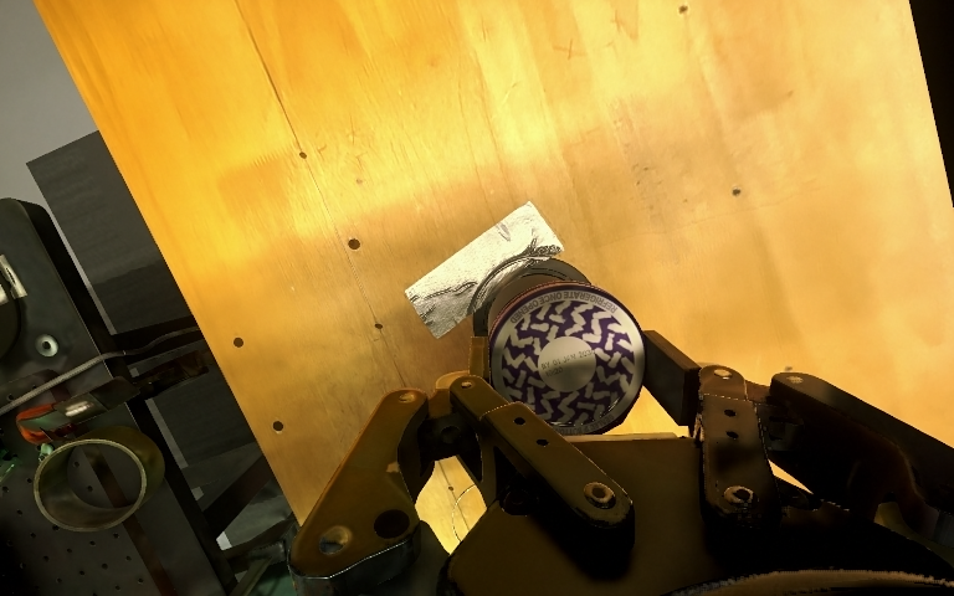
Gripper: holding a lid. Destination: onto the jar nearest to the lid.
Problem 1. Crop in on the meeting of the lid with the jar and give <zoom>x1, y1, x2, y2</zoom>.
<zoom>380, 130, 700, 450</zoom>
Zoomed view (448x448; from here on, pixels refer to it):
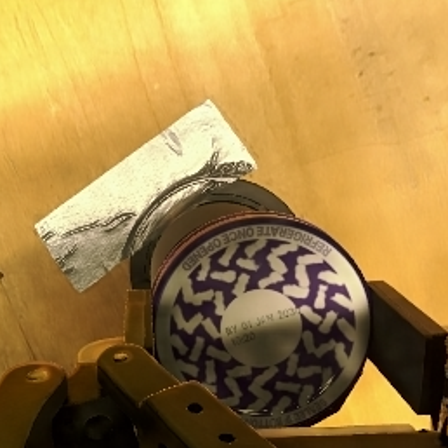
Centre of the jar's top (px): (275, 353)
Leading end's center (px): (255, 319)
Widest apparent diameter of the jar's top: 181 px
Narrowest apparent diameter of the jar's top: 168 px
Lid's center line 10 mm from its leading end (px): (262, 330)
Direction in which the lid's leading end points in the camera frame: [0.02, -0.17, 0.99]
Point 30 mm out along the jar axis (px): (300, 392)
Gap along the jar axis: 13.9 mm
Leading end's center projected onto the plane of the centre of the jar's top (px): (247, 306)

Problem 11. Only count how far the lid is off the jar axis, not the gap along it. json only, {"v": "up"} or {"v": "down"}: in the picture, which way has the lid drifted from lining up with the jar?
{"v": "up"}

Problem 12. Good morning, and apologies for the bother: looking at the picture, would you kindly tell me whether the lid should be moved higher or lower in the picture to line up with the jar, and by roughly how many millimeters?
Lower, by 16.2 mm

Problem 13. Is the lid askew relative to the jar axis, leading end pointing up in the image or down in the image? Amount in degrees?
1° up
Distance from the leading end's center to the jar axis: 19.1 mm
